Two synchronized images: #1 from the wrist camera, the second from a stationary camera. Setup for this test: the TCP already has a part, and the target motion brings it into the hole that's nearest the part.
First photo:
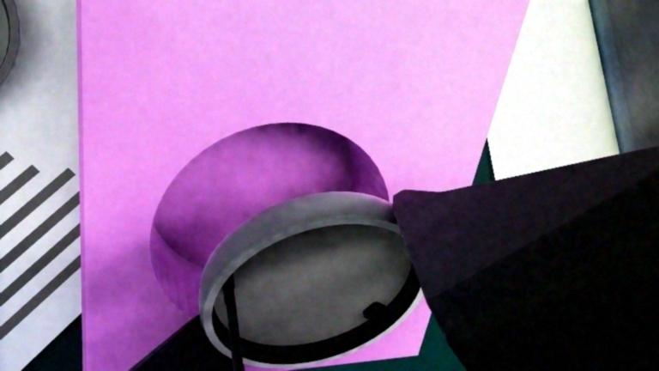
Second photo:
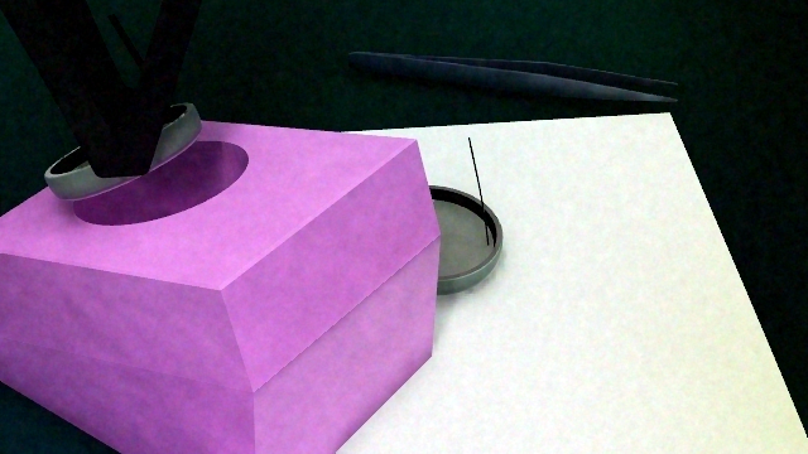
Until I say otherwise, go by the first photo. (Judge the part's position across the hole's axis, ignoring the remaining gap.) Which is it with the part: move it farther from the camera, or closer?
Move it closer to the camera, 6 mm.
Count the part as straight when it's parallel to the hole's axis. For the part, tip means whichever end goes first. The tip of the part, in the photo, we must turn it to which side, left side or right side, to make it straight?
left
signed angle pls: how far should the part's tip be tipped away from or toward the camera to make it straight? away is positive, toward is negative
+12°
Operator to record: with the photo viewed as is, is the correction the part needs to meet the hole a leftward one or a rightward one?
Leftward
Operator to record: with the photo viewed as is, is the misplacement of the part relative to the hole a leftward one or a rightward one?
Rightward
